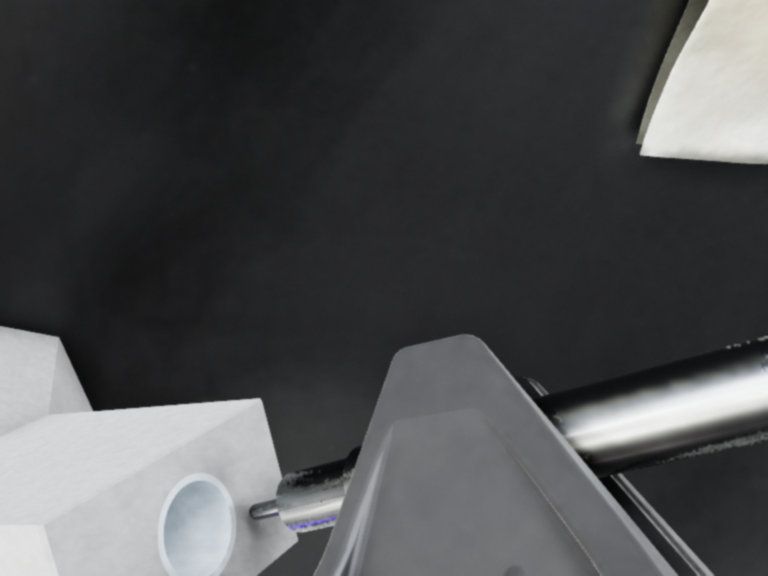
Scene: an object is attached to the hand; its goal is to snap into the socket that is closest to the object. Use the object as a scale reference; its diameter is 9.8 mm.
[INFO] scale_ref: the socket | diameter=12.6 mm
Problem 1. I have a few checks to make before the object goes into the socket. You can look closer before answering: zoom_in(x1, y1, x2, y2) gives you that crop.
zoom_in(70, 236, 410, 576)
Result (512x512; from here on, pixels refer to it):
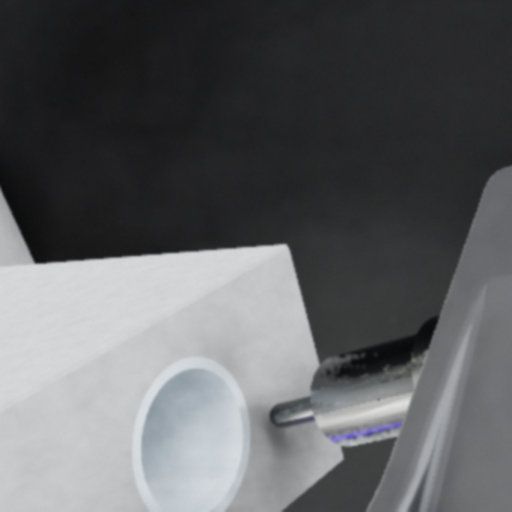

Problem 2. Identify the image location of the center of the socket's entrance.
(194, 442)

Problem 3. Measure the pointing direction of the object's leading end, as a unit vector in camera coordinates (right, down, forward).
[-0.76, 0.31, 0.58]

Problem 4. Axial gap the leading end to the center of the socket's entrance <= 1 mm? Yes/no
Yes

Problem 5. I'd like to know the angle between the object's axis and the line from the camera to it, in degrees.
43°

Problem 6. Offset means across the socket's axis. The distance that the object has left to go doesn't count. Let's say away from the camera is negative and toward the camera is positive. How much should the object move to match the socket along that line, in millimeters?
+9.4 mm

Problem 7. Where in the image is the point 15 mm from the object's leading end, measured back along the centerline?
(390, 389)

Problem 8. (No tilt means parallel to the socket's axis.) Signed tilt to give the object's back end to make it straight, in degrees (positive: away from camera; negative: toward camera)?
+8°

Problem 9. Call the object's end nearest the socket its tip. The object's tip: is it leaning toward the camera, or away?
away

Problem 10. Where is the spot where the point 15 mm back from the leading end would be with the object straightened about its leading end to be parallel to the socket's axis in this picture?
(406, 418)

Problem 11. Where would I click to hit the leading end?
(273, 417)

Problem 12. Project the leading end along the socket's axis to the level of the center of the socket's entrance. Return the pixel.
(266, 417)
